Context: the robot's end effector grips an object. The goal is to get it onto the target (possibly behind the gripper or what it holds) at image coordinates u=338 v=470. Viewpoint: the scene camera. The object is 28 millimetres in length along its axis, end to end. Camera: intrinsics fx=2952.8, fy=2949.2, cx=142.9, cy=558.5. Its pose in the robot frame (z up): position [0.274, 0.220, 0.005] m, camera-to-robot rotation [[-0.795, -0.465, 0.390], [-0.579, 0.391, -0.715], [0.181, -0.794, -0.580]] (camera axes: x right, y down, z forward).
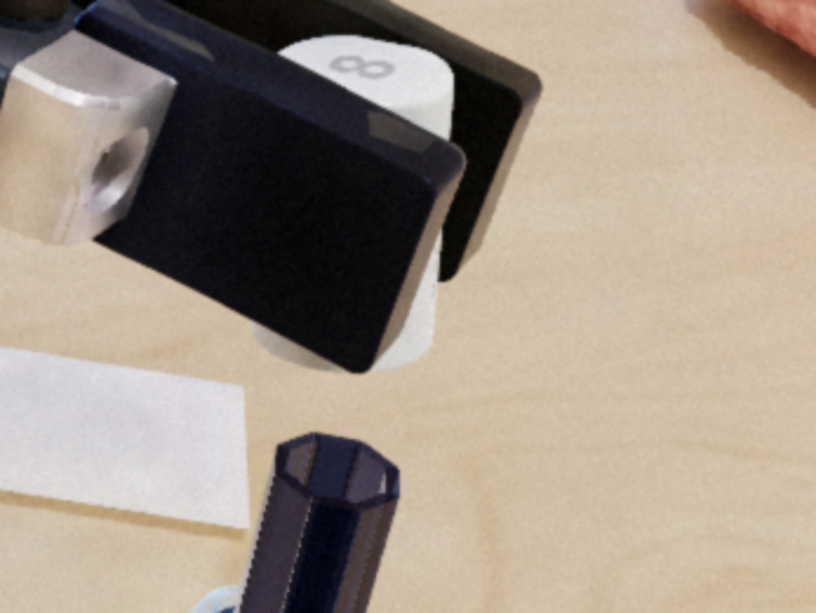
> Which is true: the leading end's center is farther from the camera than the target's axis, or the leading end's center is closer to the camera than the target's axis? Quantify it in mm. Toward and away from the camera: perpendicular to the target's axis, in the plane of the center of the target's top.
farther, 0.4 mm
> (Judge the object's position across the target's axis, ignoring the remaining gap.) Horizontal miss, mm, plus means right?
-3.2 mm
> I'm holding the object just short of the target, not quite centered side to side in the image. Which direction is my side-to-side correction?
Rightward.
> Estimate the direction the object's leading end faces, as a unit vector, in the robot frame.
[-0.17, -0.02, -0.99]
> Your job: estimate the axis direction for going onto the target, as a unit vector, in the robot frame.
[0.00, 0.00, -1.00]
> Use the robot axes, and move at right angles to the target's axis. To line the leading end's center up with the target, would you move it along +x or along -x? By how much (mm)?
-x, 3.1 mm
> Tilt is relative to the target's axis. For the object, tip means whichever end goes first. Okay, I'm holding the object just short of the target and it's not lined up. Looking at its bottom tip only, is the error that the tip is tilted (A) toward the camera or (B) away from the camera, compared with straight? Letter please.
A
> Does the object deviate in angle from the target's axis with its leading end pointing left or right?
right
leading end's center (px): [341, 332]
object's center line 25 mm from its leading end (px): [360, 92]
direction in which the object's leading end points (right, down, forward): [-0.04, 0.85, 0.52]
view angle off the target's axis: 57°
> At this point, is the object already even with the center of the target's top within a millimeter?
no
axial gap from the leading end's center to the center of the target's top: 15.3 mm
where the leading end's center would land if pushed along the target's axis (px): [307, 460]
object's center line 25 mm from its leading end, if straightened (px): [400, 106]
